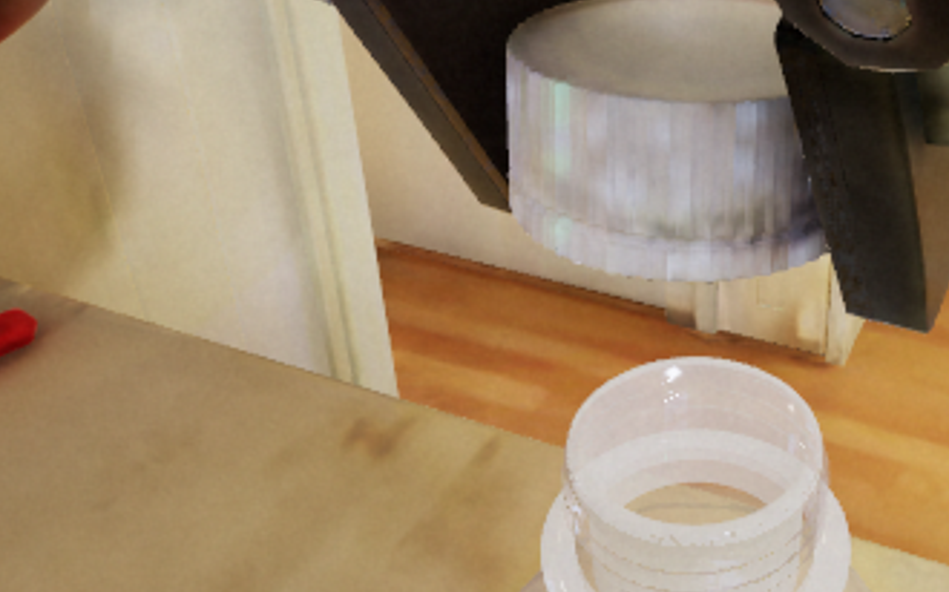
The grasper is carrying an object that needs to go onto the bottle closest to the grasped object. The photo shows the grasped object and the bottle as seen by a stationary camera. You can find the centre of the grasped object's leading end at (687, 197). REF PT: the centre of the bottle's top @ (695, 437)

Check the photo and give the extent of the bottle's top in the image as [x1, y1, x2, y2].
[566, 357, 823, 536]

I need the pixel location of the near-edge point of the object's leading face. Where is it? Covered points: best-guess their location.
(687, 287)

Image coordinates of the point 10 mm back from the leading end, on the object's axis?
(690, 89)

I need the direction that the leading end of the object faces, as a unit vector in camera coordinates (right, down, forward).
[-0.03, 0.91, 0.41]

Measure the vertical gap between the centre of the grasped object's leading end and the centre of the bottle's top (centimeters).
2.7 cm

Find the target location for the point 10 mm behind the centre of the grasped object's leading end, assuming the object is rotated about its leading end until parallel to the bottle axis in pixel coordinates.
(687, 94)

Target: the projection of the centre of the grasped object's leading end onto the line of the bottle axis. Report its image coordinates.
(695, 202)

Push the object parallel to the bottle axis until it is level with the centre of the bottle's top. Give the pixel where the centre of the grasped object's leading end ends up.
(688, 431)

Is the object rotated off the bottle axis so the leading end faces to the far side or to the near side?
near side

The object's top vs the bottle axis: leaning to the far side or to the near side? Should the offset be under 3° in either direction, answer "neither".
far side

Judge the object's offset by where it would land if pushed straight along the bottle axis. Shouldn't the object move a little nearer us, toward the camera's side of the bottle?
Yes

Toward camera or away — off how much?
1 mm away from the camera.

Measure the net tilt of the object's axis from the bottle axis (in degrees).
5°
